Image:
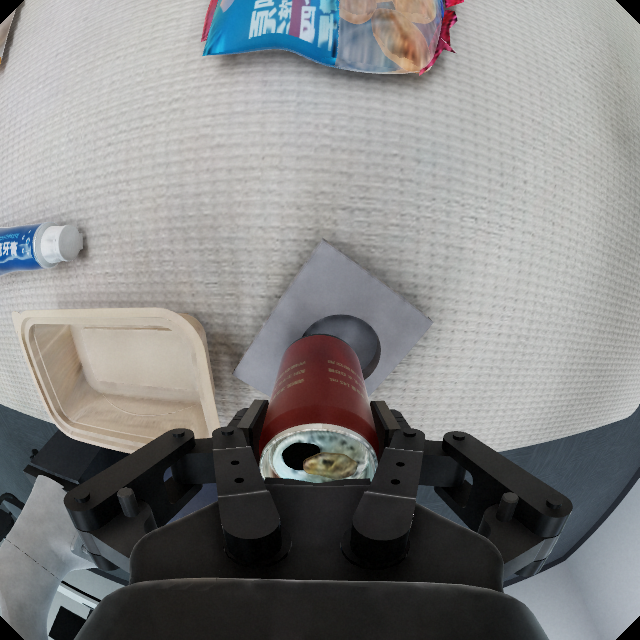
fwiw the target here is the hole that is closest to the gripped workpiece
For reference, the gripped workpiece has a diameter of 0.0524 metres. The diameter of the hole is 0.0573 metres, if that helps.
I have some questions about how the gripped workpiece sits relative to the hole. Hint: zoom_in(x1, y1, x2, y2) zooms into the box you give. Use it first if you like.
zoom_in(230, 270, 480, 520)
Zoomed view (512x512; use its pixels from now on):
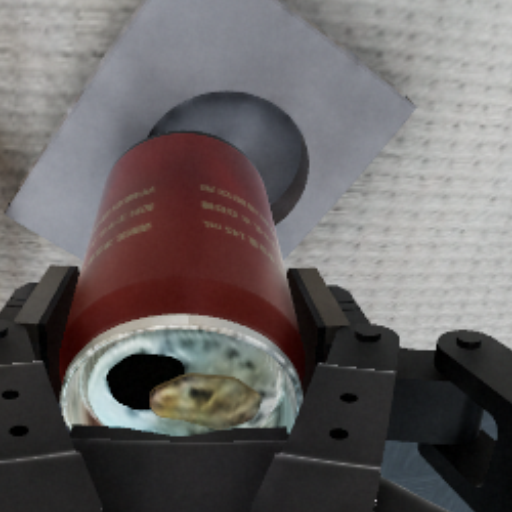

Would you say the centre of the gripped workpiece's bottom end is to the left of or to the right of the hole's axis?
Left

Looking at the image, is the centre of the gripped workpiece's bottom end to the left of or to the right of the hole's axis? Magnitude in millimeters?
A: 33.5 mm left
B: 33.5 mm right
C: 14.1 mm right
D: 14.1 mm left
D

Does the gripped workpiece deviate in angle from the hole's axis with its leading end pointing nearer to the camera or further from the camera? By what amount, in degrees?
Further, 2 degrees

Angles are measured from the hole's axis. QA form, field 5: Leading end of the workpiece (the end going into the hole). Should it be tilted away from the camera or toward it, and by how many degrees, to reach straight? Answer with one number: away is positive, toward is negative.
-2°

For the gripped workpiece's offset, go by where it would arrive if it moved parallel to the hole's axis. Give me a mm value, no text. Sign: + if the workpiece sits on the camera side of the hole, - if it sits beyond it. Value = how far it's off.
-3.9

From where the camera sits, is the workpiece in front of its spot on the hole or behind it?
behind
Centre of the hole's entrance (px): [224, 171]
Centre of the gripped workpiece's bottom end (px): [184, 205]
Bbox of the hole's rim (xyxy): [139, 91, 308, 242]
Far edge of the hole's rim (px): [228, 242]
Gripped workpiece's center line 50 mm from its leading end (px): [182, 301]
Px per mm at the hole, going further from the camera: 2.6
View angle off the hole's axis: 28 degrees
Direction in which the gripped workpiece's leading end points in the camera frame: [0.01, -0.33, 0.94]
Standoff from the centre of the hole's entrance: 13.7 mm
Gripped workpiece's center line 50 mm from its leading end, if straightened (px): [185, 306]
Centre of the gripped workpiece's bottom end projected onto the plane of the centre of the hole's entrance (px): [183, 185]
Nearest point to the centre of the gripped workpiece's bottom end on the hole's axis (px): [227, 191]
